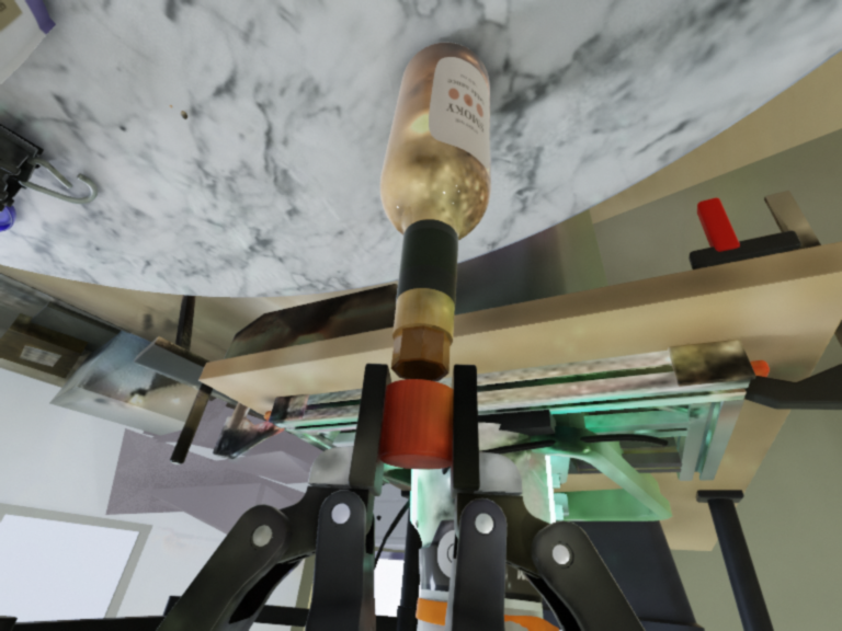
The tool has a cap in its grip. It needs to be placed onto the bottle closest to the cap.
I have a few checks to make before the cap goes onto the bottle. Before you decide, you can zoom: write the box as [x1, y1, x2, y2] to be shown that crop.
[350, 290, 530, 470]
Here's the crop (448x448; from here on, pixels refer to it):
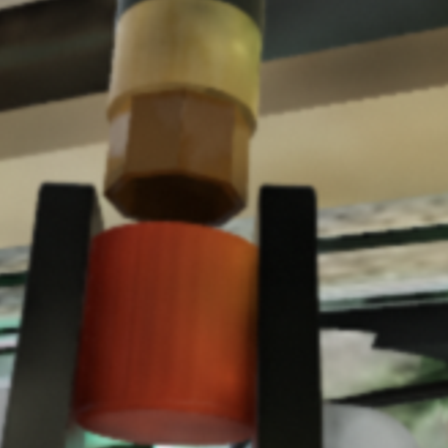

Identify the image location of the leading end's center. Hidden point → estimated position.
[177, 256]

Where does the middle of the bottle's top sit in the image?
[175, 201]

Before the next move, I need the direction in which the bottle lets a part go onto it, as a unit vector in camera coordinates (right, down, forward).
[0.07, -0.83, 0.55]

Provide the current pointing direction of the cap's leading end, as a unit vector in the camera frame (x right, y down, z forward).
[0.07, -0.85, 0.53]

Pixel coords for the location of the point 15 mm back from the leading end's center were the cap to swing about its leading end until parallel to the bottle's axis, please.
[168, 372]

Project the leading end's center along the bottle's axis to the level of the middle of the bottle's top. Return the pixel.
[181, 208]

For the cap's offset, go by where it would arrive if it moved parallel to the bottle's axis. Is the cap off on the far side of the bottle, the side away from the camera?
Yes

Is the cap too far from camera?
Yes

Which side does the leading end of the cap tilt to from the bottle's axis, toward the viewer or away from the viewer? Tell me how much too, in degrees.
1° toward
